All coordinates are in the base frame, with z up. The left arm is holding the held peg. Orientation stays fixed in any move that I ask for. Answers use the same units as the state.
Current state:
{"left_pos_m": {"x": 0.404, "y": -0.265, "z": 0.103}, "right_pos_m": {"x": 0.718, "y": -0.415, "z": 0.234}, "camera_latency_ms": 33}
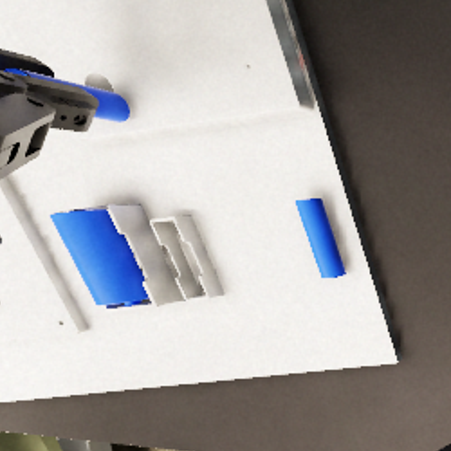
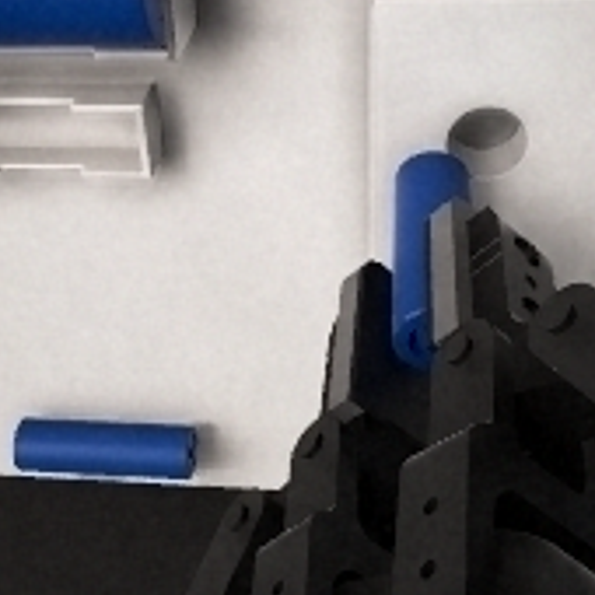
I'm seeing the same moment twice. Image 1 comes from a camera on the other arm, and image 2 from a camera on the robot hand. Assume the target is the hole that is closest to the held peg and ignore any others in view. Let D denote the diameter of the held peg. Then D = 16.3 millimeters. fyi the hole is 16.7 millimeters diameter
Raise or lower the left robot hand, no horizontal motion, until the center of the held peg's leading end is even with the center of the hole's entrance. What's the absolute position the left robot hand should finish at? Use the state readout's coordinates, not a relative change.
{"x": 0.404, "y": -0.265, "z": 0.100}
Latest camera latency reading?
33 ms
